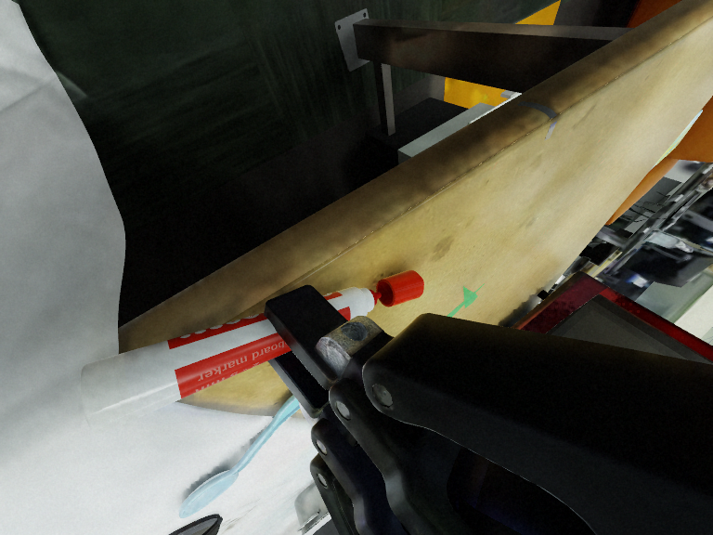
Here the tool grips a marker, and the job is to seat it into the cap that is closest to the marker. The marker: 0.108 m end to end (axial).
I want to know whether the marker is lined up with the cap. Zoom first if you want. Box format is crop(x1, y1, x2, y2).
crop(310, 230, 440, 360)
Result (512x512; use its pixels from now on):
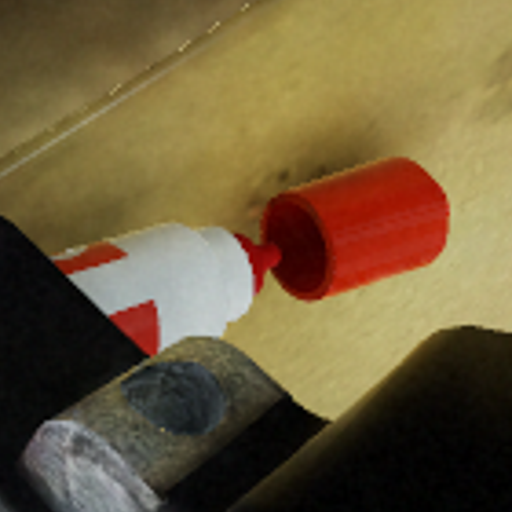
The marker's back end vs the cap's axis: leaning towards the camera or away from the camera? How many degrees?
Towards, 7°
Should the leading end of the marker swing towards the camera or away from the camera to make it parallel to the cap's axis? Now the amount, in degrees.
Towards, 7°
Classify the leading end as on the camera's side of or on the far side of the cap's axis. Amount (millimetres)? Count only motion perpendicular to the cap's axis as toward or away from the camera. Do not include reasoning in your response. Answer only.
Camera's side, 4 mm
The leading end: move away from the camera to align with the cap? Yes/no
Yes
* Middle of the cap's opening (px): (295, 247)
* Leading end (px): (272, 253)
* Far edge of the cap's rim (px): (268, 256)
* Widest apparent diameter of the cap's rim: 94 px
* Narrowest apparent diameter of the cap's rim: 57 px
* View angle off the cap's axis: 52°
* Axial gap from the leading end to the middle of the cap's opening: 7 mm
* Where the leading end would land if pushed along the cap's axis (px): (311, 240)
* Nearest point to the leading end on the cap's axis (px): (255, 260)
